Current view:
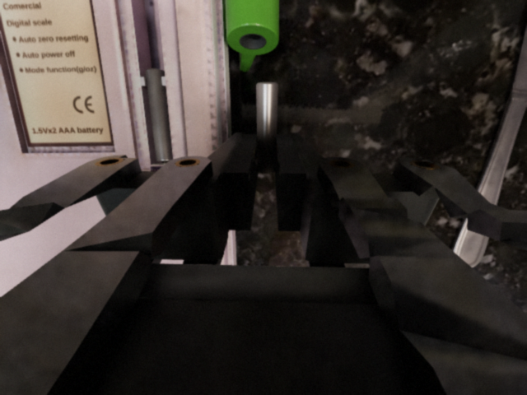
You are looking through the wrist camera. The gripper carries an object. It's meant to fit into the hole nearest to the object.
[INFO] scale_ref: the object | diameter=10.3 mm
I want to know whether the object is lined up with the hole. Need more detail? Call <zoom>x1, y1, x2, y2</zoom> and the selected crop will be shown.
<zoom>190, 20, 350, 180</zoom>
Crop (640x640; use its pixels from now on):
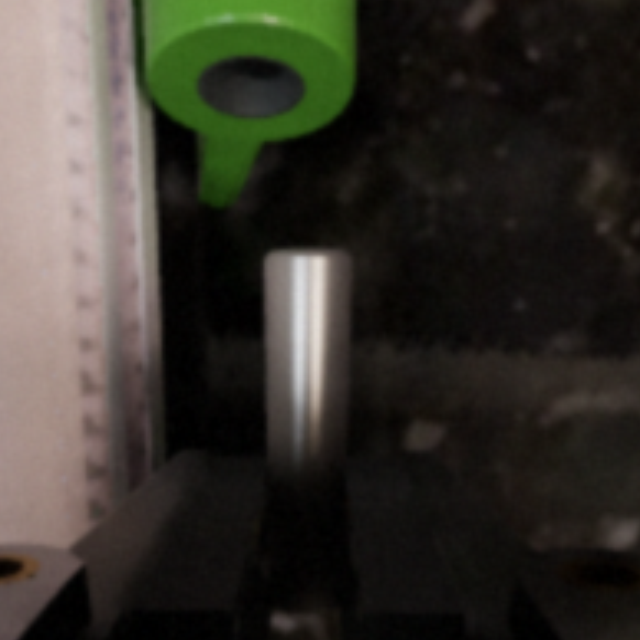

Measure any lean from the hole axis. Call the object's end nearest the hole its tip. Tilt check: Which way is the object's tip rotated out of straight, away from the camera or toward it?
The tip is rotated 14.1° toward the camera.

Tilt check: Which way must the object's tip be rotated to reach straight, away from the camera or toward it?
The tip must be rotated 14.1° away from the camera.

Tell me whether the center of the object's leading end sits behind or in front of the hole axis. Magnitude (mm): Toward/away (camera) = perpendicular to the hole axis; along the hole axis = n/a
in front, 2 mm

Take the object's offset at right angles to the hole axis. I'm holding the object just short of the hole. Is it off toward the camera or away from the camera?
It's off toward the camera.
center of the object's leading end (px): (308, 250)
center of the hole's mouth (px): (251, 89)
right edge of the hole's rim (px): (299, 89)
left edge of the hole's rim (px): (202, 88)
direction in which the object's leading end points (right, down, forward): [0.00, -0.90, -0.43]
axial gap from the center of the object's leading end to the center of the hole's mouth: 18 mm
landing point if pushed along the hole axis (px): (308, 80)
